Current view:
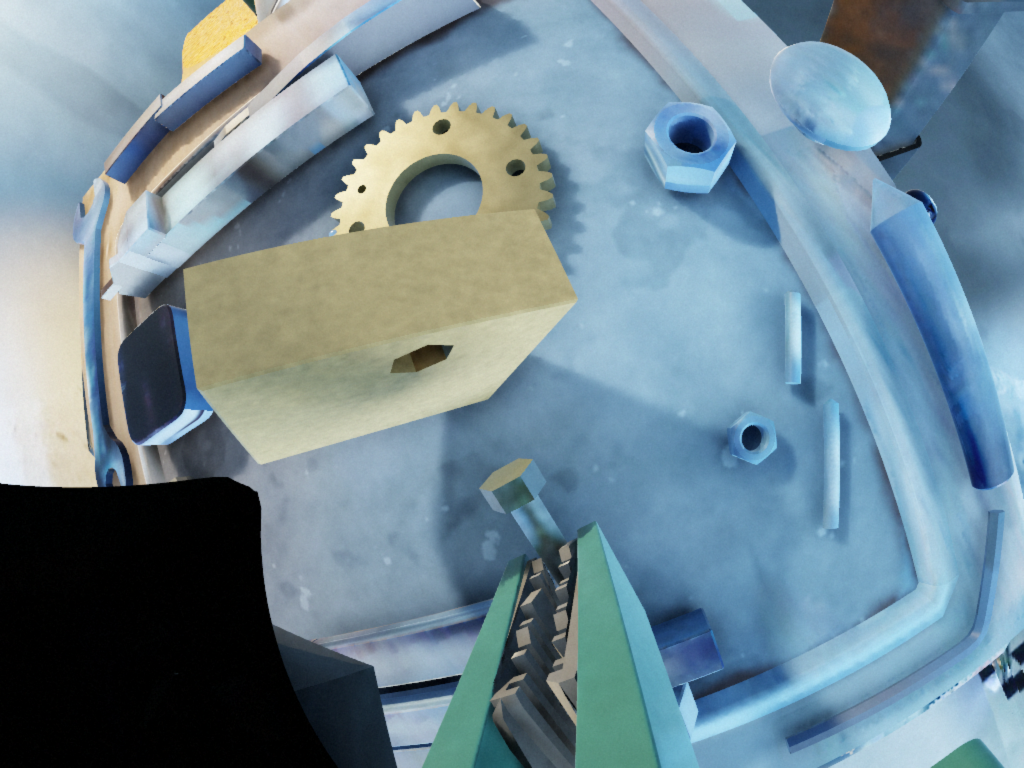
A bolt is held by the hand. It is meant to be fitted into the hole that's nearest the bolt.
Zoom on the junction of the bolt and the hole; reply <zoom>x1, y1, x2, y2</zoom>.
<zoom>230, 230, 620, 620</zoom>
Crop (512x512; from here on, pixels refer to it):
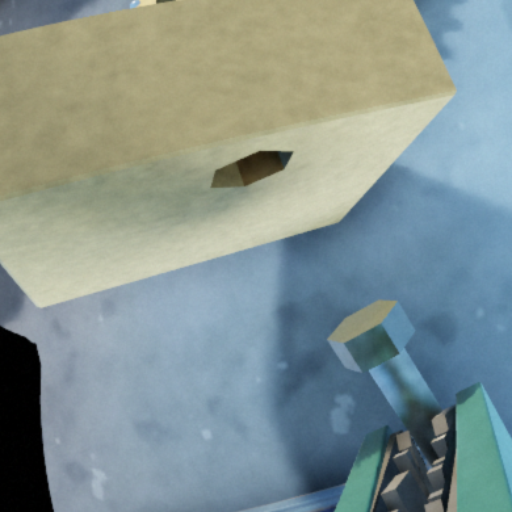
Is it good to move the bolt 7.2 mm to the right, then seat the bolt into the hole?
No. That move goes the wrong way. Tilt the bolt's rear end 11 deg to the left and 20 deg toward the viewer, pivoting on its leading end. Move the bolt 7.2 mm to the left. Then slide it straight in.
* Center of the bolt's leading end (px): (362, 320)
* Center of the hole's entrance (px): (251, 169)
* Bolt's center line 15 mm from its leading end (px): (414, 404)
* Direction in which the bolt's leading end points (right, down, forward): [-0.50, -0.85, -0.15]
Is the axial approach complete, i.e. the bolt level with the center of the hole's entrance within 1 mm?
No
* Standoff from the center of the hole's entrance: 25.7 mm
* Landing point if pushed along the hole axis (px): (298, 152)
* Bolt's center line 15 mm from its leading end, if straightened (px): (402, 422)
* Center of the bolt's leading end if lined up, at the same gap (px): (312, 339)
